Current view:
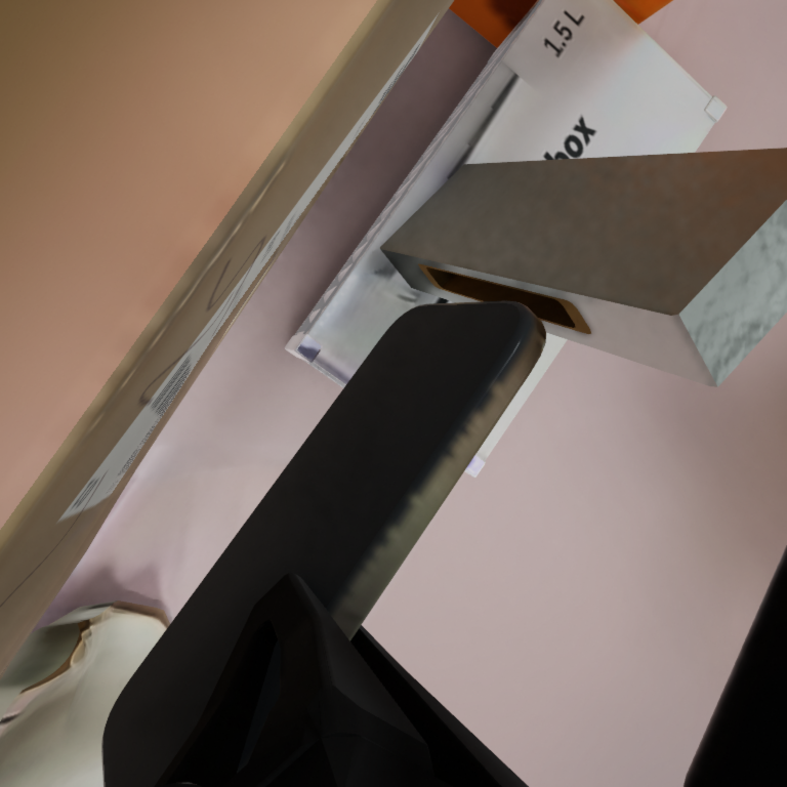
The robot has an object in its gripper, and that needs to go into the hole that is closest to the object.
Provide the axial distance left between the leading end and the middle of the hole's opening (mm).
10 mm
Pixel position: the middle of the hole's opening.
(489, 293)
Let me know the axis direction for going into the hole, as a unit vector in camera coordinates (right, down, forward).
[0.70, -0.71, 0.09]
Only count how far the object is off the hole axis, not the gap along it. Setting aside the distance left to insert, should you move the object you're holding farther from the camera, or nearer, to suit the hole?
Farther
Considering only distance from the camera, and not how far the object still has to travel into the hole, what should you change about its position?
Move it farther from the camera
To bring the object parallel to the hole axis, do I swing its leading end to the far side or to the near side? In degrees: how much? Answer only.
Near side, 5.5 degrees
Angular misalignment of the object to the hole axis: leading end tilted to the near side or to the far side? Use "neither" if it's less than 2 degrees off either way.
Far side
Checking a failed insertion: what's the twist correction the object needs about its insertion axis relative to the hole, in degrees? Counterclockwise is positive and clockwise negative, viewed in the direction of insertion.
-5.8°
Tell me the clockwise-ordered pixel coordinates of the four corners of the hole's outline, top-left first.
(424, 266), (559, 300), (578, 329), (441, 288)
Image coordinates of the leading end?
(473, 310)
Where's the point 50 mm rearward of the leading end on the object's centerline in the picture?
(378, 444)
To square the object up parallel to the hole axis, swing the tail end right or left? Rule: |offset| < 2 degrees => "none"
Left
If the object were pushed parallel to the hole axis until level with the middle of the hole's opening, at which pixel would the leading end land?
(494, 288)
